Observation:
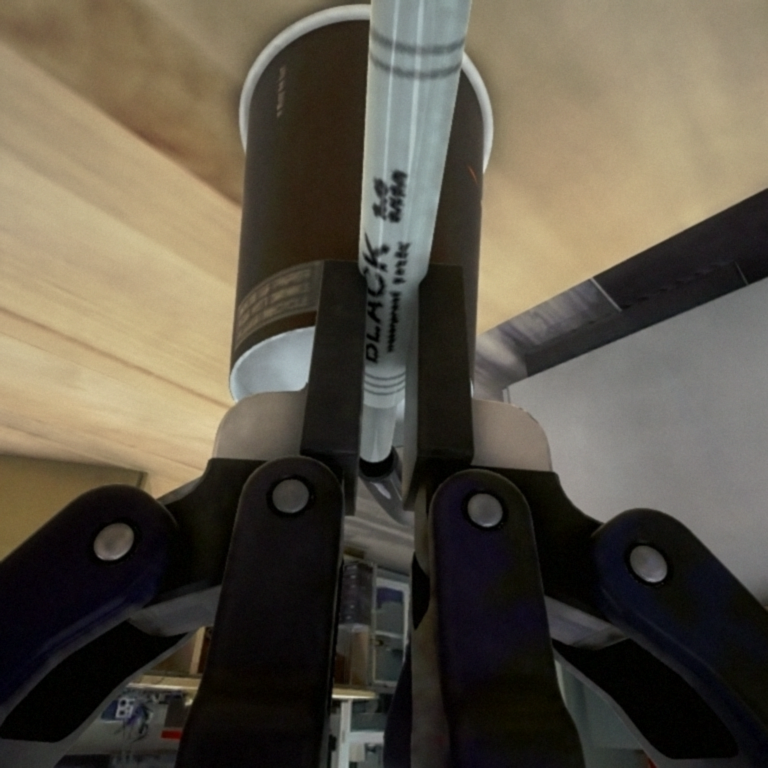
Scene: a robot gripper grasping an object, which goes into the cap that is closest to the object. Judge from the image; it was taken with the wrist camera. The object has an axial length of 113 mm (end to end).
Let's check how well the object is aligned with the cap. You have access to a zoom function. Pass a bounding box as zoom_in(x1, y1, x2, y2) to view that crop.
zoom_in(240, 360, 420, 540)
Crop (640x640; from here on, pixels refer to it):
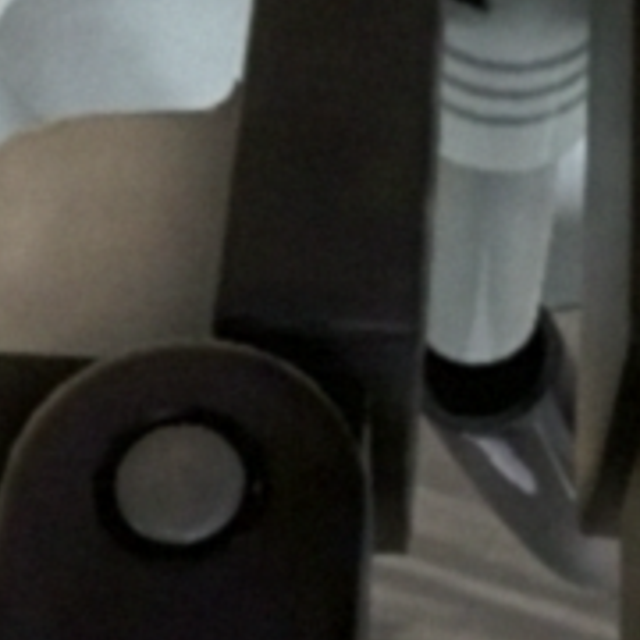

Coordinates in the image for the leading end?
(474, 308)

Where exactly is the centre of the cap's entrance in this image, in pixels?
(481, 355)

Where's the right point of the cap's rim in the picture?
(546, 348)

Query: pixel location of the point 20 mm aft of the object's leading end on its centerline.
(491, 151)

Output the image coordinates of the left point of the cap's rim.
(417, 362)

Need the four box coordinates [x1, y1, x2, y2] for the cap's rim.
[418, 295, 545, 418]

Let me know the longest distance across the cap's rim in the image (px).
134

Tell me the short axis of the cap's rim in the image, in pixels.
116

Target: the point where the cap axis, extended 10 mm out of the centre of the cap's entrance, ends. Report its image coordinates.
(445, 298)

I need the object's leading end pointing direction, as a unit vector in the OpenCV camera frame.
[-0.07, 0.59, 0.80]

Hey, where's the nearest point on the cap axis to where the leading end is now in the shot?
(440, 291)

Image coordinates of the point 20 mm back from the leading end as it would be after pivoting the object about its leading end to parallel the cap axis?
(390, 170)

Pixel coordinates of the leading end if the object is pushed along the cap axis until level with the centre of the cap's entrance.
(514, 372)

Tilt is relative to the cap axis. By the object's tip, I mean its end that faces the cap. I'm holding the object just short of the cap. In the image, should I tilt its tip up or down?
Up

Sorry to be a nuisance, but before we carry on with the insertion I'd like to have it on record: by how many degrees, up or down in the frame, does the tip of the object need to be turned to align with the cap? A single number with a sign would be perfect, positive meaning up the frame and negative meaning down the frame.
+3°

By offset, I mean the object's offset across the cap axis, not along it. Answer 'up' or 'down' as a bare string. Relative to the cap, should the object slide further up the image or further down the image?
up

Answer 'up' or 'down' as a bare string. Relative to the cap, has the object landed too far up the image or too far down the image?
down

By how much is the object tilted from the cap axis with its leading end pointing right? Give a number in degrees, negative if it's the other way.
-19

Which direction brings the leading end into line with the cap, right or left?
left
